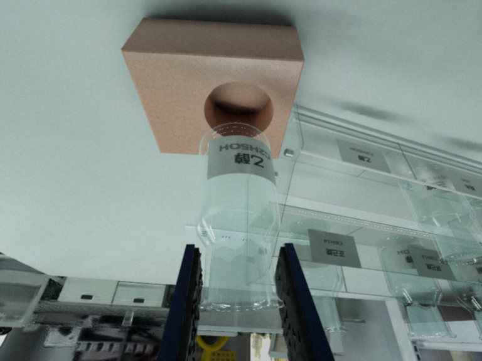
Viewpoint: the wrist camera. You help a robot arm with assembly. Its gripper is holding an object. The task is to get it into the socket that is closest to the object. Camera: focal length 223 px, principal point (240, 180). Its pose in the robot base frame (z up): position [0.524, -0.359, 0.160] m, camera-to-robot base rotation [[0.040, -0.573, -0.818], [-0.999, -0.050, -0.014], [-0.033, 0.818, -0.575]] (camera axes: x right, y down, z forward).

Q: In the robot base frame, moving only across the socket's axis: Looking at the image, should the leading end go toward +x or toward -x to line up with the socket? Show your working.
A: Move to the right ≈ 1.1 mm, along [-0.02, -1.00, 0.00]
Move away from the viewer ≈ -9.8 mm, along [-1.00, 0.02, 0.00]
x: 1.1 × -0.02 + -9.8 × -1.0 = 9.8 mm
So: +x
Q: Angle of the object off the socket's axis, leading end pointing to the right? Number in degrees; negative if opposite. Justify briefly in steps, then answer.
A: Leading end at (234, 147)
50 mm back along its center line: (237, 221)
If it were straight, that would be at (229, 220)
The difference has a component of 7.8 px to the right
At about 1.97 px/mm, that's 7.8 / 1.97 = 4.0 mm
Its rear end leans asin(4.0 / 50) = 5° that way, so its leading end points to the left
So: -5
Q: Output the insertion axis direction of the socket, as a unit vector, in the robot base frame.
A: [0.00, 0.00, -1.00]
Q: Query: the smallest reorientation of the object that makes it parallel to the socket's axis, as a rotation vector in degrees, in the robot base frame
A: [-4, 3, 0]
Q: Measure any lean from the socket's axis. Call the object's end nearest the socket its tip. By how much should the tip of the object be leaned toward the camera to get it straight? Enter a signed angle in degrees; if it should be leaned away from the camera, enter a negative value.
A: -3°
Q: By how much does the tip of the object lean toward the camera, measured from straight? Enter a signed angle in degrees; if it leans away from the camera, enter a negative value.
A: 3°
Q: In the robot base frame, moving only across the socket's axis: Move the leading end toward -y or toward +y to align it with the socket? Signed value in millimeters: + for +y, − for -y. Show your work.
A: Move to the right ≈ 1.1 mm, along [-0.02, -1.00, 0.00]
Move away from the viewer ≈ -9.8 mm, along [-1.00, 0.02, 0.00]
y: 1.1 × -1.0 + -9.8 × 0.02 = -1.3 mm
So: -1.3
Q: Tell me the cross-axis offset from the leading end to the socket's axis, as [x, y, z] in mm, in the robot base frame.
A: [9.7, -1.4, 0.0]
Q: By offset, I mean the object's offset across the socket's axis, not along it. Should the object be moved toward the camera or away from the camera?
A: toward the camera
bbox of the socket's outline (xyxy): [204, 81, 273, 139]
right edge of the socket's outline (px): (273, 116)
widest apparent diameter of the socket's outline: 69 px
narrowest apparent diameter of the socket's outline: 57 px
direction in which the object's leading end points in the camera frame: [-0.04, -0.84, 0.53]
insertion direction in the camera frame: [0.03, -0.82, 0.57]
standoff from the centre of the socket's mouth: 20.4 mm
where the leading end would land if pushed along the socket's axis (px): (236, 125)
